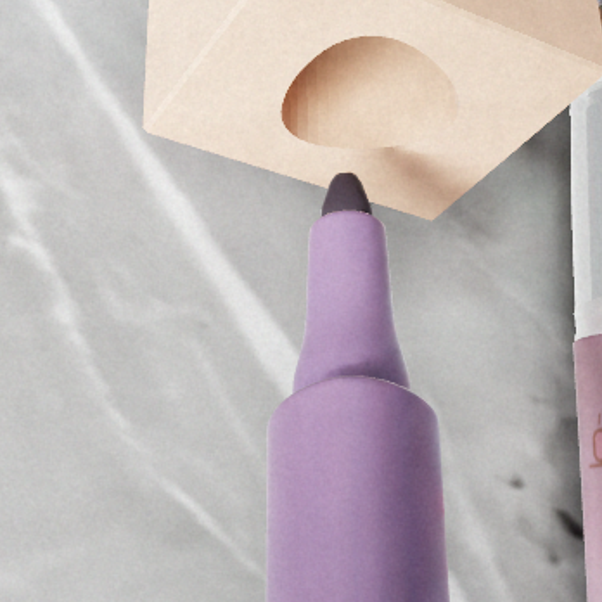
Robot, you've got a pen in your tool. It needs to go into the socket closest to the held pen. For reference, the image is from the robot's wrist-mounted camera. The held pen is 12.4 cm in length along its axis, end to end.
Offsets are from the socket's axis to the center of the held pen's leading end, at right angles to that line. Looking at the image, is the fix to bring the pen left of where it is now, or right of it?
The fix is to bring it right.

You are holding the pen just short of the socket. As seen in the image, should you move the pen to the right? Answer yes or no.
Yes

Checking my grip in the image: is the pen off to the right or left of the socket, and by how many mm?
Left, 2.6 mm

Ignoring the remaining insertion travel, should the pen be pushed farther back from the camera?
No.

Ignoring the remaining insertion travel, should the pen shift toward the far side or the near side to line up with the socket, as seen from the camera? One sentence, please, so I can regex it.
It should shift toward the near side.

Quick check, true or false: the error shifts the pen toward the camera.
False
